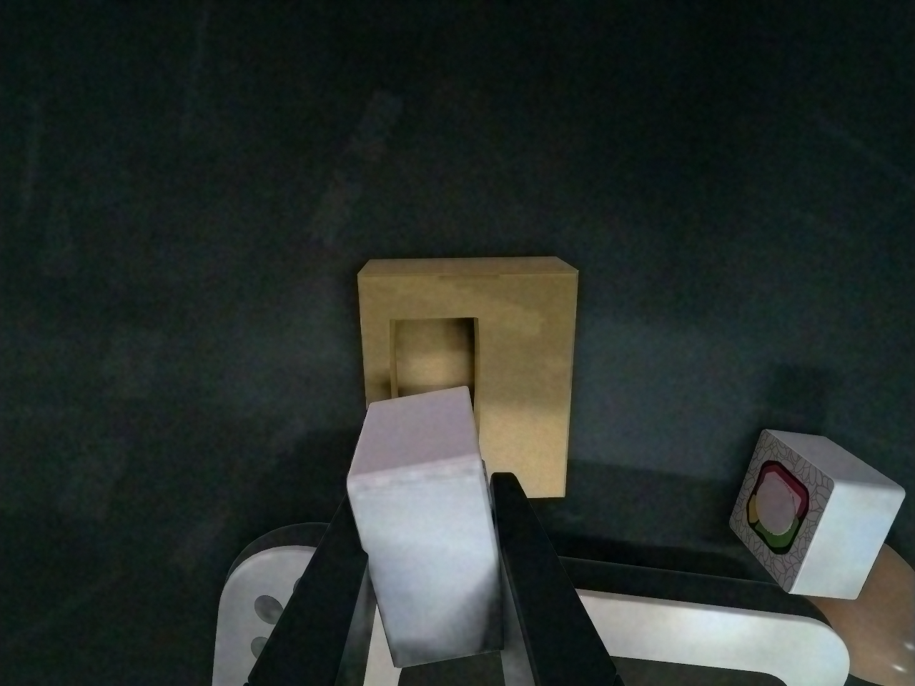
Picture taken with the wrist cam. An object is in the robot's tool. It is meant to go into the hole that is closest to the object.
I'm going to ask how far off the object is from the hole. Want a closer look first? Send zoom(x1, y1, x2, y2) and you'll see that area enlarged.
zoom(200, 130, 660, 590)
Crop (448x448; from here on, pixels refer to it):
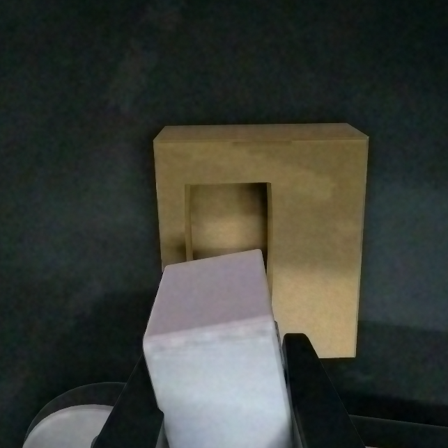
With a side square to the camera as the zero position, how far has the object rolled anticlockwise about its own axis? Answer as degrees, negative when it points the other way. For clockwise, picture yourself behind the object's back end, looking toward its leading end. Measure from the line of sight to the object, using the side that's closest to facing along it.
+10
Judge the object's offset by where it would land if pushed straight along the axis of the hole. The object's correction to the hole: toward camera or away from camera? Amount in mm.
Toward camera, 9.0 mm.
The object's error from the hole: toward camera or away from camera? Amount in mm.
Away from camera, 9.0 mm.
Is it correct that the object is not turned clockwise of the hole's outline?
Yes
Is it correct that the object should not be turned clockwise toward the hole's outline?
No
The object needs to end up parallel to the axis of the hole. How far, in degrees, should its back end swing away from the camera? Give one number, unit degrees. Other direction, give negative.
+1
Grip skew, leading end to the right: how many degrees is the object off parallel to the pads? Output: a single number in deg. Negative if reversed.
0
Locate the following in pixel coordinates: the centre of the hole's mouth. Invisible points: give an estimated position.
[229, 254]
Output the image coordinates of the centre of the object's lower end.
[228, 330]
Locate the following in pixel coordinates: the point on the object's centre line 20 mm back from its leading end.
[229, 388]
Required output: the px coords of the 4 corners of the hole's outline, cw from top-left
[182, 184], [273, 182], [272, 318], [189, 320]
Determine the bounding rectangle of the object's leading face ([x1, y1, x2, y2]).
[165, 245, 287, 407]
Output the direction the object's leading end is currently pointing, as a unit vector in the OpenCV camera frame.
[-0.05, -0.28, 0.96]
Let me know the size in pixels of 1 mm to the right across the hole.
4.0
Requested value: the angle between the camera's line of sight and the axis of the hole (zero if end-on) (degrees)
23
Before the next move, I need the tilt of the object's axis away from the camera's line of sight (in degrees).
30
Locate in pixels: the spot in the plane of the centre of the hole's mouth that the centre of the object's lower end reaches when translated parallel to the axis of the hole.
[228, 286]
